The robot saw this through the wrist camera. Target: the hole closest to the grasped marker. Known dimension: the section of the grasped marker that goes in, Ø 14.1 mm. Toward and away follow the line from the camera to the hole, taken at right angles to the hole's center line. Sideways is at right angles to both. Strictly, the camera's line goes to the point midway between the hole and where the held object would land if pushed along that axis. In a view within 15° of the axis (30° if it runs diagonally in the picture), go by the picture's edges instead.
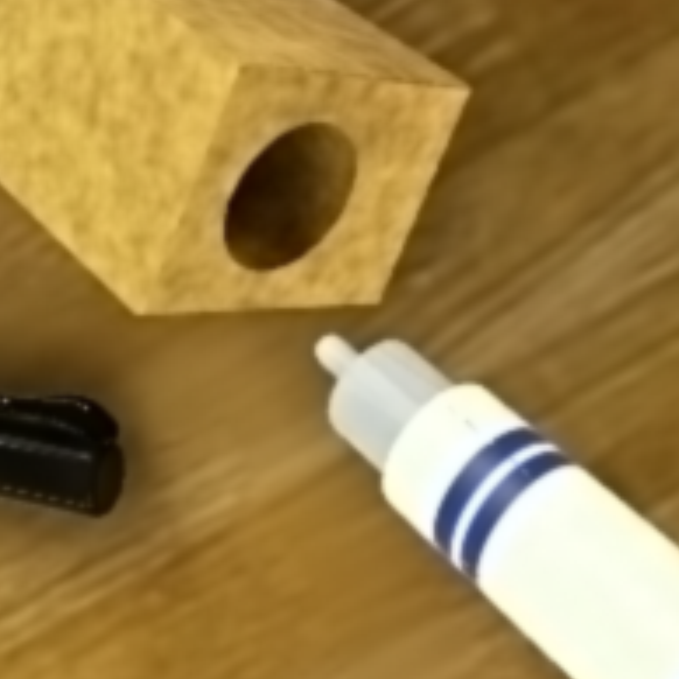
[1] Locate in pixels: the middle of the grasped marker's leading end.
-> (321, 342)
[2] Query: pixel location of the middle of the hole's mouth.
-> (292, 197)
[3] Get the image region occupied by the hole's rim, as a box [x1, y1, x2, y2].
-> [223, 122, 356, 271]
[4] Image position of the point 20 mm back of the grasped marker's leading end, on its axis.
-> (452, 459)
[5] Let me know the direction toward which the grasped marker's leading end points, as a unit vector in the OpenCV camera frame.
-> [-0.62, -0.42, 0.66]
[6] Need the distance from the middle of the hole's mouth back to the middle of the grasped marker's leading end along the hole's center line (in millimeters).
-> 18.2
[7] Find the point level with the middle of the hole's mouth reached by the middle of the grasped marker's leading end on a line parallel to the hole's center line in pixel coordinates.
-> (217, 251)
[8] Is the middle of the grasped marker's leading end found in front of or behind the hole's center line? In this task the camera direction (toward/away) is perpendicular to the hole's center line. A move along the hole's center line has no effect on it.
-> in front
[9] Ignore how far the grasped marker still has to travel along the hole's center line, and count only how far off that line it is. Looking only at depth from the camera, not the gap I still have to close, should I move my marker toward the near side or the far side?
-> Toward the far side.
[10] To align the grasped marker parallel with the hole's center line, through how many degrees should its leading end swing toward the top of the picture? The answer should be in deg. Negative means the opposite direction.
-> -1
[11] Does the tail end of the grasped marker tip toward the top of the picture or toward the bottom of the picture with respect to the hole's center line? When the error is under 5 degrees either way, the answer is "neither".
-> neither
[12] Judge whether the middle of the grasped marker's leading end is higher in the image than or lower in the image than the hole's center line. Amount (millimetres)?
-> 10.0 mm lower
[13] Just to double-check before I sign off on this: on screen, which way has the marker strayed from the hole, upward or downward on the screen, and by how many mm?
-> Downward, 10.0 mm
